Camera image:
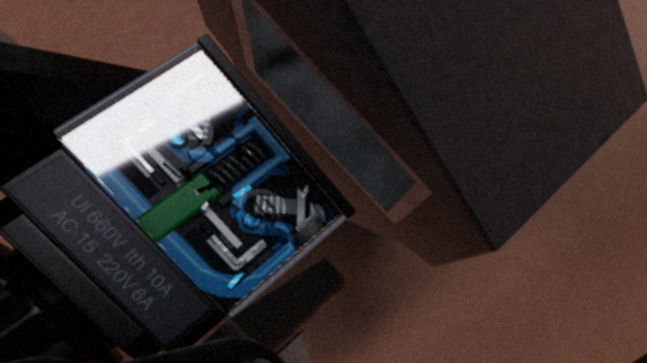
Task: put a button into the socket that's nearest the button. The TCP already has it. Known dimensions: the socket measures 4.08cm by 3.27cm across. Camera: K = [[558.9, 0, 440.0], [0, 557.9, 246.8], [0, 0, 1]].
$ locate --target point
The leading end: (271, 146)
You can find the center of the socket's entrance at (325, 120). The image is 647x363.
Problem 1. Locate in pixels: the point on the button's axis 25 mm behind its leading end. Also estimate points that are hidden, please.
(156, 232)
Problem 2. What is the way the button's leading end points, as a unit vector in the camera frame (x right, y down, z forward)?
[0.66, -0.65, 0.38]
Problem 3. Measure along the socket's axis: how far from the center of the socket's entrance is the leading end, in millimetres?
10.8 mm
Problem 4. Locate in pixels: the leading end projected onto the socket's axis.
(281, 156)
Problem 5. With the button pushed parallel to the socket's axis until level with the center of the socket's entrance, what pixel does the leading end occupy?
(314, 110)
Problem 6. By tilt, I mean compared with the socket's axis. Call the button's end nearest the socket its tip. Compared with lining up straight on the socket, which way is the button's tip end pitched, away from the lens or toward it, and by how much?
Away from the lens, 8°
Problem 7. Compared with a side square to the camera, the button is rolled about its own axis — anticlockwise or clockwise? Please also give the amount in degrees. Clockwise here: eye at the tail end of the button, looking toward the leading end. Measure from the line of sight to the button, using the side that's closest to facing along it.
5° anticlockwise
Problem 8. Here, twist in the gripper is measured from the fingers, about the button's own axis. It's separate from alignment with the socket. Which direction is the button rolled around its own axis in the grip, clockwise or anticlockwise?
Clockwise
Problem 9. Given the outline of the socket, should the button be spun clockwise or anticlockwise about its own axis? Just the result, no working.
Anticlockwise
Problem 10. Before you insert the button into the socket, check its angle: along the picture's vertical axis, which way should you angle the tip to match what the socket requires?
Up
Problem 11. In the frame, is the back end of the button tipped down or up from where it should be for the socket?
up
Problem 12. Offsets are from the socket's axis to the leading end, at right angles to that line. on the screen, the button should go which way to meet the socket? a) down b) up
a
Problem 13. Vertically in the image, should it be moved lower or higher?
Lower
